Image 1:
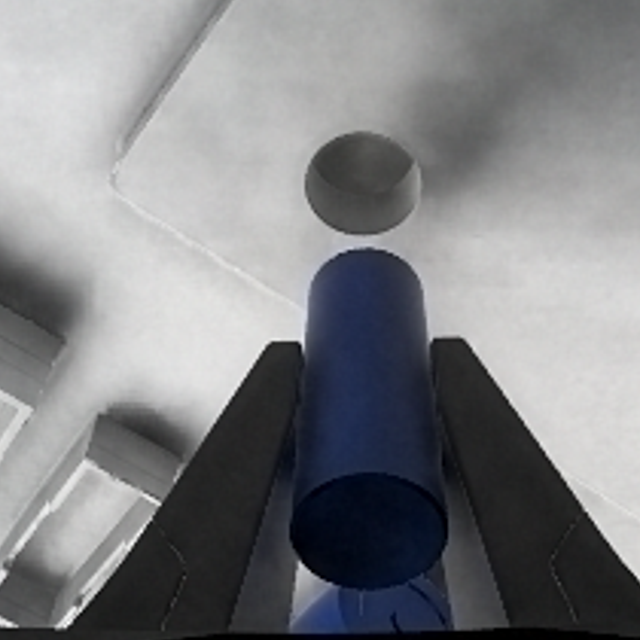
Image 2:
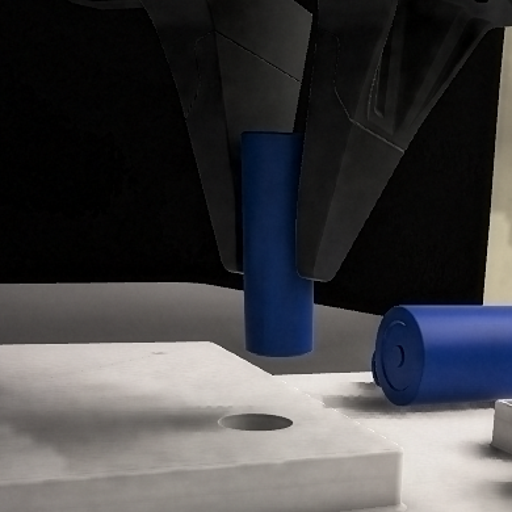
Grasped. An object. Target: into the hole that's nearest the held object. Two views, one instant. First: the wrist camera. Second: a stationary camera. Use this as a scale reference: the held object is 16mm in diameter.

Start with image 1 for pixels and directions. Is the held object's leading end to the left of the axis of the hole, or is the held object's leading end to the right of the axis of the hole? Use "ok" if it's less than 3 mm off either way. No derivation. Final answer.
ok

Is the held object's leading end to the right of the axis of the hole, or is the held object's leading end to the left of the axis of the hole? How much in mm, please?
0.3 mm right

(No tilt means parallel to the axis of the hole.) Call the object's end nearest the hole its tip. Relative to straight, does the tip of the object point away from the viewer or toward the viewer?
away

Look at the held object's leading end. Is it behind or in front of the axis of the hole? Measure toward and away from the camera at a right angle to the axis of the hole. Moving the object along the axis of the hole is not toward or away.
Behind

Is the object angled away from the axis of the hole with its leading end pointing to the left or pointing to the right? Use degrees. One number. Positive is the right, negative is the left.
0

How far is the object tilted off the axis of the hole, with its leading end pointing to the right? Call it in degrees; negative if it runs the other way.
0
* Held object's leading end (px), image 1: (365, 298)
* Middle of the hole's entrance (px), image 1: (363, 185)
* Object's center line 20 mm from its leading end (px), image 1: (367, 377)
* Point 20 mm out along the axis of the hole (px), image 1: (363, 253)
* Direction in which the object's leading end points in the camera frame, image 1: [0.03, -0.53, 0.85]
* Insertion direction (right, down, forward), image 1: [0.04, -0.57, 0.82]
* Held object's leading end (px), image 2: (279, 350)
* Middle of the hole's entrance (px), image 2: (255, 421)
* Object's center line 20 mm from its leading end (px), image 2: (278, 265)
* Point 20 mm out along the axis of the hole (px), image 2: (257, 335)
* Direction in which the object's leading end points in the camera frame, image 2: [-0.03, 0.96, 0.28]
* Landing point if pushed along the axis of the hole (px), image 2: (277, 413)
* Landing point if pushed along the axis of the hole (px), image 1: (365, 243)
